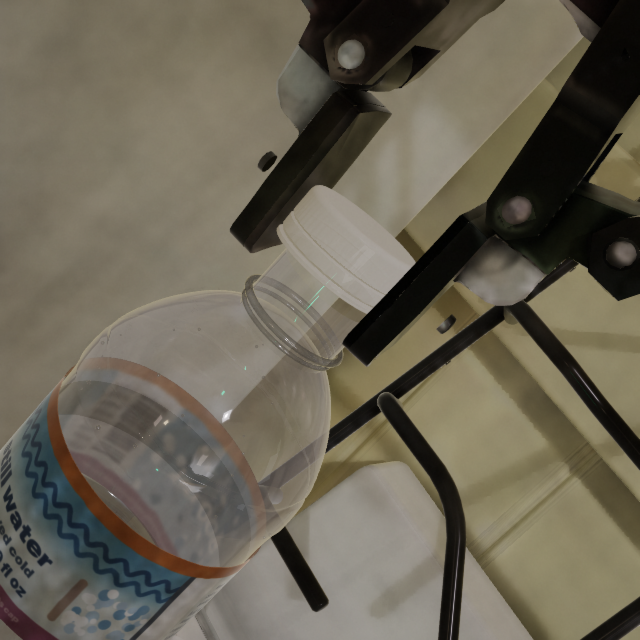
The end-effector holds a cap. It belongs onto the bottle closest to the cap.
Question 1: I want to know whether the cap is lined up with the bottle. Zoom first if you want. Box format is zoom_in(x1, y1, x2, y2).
zoom_in(150, 200, 420, 470)
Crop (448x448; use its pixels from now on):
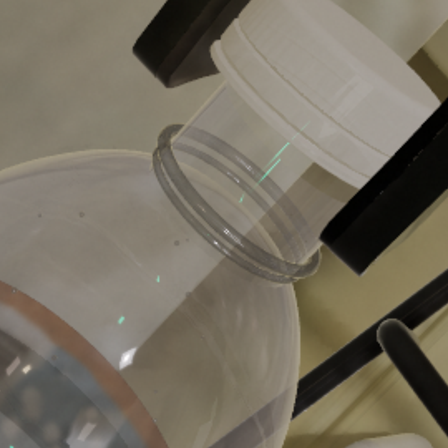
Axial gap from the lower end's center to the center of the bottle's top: 16.3 mm

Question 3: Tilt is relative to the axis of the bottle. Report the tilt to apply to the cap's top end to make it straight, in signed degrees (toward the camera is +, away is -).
+3°

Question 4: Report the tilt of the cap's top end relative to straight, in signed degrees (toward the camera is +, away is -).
-3°
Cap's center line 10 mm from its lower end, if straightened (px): (353, 61)
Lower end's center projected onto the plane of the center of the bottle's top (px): (216, 209)
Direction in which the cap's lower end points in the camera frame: [-0.63, 0.74, 0.25]

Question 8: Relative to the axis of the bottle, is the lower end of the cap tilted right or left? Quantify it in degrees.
3° right

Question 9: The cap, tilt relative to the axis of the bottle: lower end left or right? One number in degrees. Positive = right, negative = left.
+3
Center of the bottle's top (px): (243, 193)
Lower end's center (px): (300, 119)

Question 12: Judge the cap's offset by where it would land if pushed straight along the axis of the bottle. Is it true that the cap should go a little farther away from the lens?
Yes

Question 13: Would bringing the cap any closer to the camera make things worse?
Yes
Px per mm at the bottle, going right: 7.4
